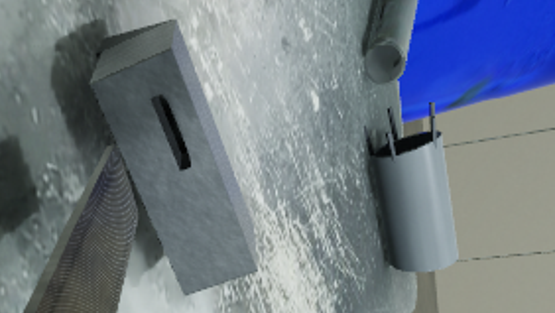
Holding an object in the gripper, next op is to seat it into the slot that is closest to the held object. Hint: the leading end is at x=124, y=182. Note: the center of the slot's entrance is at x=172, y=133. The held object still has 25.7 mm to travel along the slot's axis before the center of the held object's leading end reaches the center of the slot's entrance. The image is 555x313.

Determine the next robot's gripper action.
Tilt the object's rear end 2.0° right and 2.4° away from the camera, pivoting on its leading end. Turn it 5.7° counterclockwise, as seen from its rear end. Move the object 9 mm right and 4 mm toward the camera. Then slide it straight in.

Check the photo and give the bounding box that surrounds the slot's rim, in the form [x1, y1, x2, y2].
[150, 95, 191, 169]

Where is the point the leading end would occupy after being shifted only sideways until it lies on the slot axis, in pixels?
x=168, y=173

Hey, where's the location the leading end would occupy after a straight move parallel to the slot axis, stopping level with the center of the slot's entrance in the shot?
x=132, y=141

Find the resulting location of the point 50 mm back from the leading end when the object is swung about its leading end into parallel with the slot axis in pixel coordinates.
x=100, y=293
